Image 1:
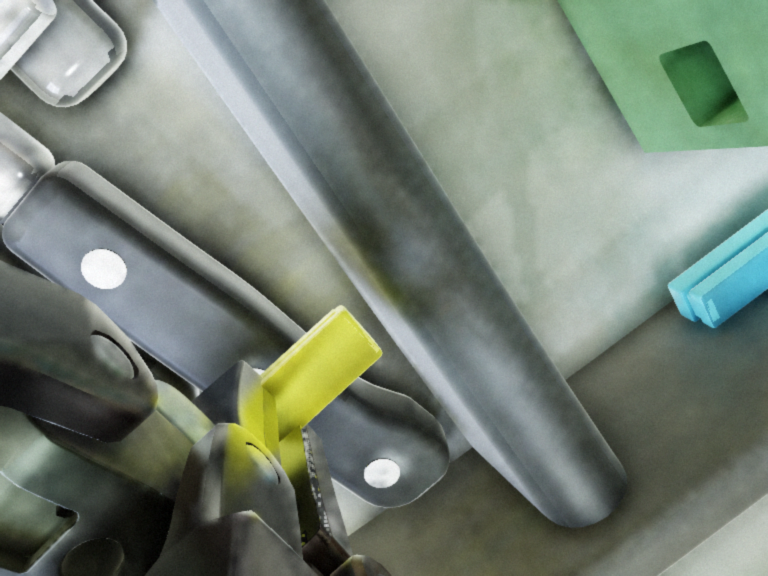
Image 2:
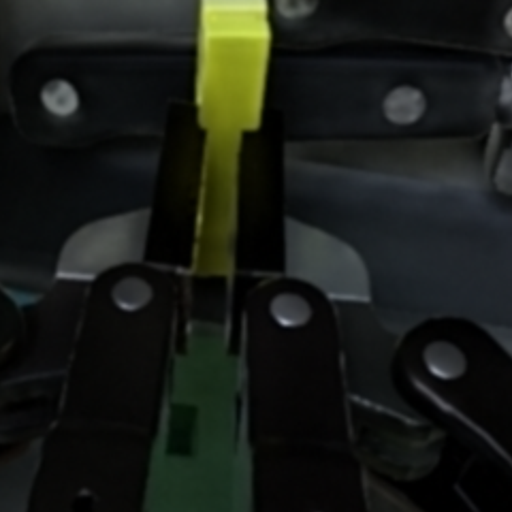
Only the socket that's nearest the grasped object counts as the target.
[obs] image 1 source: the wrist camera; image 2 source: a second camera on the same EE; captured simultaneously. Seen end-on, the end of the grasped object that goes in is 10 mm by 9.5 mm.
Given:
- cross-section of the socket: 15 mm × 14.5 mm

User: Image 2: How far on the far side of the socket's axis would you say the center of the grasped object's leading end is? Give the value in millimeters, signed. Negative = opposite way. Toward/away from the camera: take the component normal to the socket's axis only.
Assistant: 0
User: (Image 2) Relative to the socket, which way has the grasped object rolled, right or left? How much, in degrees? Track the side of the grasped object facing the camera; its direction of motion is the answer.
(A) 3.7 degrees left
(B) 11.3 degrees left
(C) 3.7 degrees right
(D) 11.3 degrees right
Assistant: C
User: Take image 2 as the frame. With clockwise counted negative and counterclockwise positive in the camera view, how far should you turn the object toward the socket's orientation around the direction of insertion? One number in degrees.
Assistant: -3.7°
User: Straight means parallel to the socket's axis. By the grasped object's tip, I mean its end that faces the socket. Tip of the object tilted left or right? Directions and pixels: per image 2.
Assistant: Right
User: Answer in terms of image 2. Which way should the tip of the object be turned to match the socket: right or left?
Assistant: Left
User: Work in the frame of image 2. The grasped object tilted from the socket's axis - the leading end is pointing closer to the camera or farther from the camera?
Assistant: Farther
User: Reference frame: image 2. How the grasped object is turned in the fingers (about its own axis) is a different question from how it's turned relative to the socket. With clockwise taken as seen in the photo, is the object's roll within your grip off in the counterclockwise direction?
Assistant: Yes
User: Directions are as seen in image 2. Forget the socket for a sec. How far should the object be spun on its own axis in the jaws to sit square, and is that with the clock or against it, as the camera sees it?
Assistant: 7.5 degrees with the clock
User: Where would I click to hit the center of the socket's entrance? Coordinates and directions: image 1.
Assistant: (701, 86)
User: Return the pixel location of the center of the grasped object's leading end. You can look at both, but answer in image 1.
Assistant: (361, 326)
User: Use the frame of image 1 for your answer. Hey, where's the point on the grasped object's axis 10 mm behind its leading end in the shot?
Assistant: (315, 368)
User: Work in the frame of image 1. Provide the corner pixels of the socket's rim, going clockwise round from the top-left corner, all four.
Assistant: (656, 55), (707, 39), (751, 121), (695, 127)
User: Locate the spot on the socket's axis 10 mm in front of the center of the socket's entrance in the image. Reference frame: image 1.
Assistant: (651, 122)
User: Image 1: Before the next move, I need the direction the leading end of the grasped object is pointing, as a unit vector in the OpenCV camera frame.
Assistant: [0.74, -0.67, 0.04]
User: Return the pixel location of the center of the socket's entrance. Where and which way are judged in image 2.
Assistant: (170, 428)
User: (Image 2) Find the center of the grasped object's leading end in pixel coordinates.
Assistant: (215, 257)
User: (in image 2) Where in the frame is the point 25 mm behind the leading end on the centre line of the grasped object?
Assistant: (223, 166)
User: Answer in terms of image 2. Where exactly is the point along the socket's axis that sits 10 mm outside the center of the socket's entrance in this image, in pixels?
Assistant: (176, 407)
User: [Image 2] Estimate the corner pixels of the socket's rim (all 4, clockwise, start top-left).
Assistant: (143, 400), (198, 405), (198, 457), (141, 452)
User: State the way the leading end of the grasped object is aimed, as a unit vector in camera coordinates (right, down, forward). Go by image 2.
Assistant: [-0.02, 0.65, 0.76]
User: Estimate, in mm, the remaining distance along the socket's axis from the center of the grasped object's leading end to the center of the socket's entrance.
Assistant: 67 mm
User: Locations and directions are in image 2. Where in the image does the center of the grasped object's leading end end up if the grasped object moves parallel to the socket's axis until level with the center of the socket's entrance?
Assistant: (170, 429)
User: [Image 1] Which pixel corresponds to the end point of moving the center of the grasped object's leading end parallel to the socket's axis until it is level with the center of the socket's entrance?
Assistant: (702, 86)
